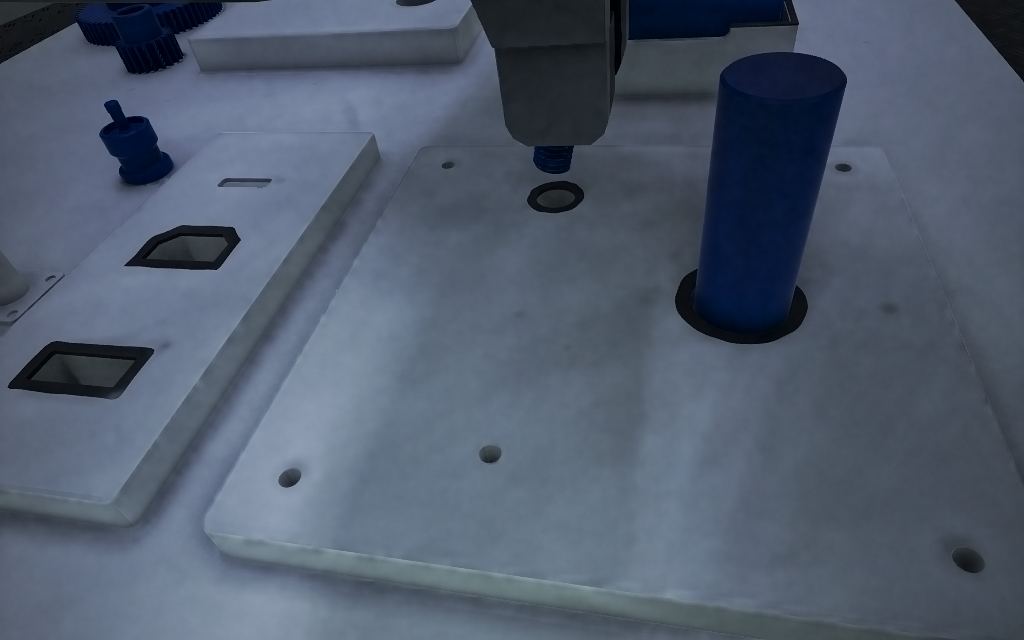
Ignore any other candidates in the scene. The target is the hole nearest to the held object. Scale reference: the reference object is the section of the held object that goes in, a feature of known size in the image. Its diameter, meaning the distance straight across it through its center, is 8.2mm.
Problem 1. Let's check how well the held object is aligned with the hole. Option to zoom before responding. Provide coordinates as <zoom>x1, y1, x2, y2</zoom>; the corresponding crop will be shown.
<zoom>490, 120, 590, 220</zoom>
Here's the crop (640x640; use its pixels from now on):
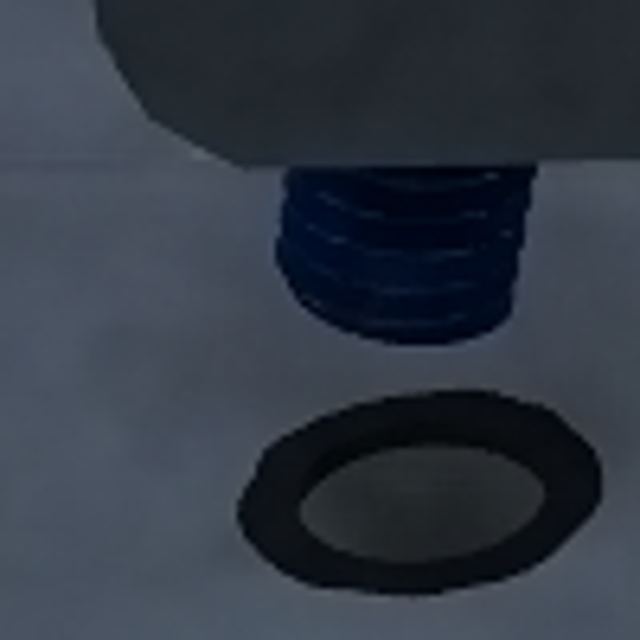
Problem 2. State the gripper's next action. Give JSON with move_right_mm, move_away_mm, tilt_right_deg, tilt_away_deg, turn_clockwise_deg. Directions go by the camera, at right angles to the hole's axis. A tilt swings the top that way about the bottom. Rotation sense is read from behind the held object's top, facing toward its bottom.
{"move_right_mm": 0.4, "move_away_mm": -0.3, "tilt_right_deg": -11, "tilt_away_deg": 2, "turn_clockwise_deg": 0}
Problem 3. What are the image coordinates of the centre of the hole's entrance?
[421, 490]
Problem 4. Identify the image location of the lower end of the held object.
[393, 281]
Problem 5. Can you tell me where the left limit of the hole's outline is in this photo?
[294, 501]
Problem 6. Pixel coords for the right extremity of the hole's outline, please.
[548, 479]
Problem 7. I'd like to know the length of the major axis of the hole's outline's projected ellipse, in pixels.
253 px
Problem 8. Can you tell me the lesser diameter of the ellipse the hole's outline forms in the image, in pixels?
137 px
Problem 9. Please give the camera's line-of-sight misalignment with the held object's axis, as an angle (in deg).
59 degrees
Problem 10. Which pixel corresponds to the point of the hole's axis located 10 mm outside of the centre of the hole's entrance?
[403, 233]
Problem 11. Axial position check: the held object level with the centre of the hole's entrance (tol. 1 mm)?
no
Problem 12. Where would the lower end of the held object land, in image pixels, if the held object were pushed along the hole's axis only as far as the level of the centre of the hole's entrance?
[408, 487]
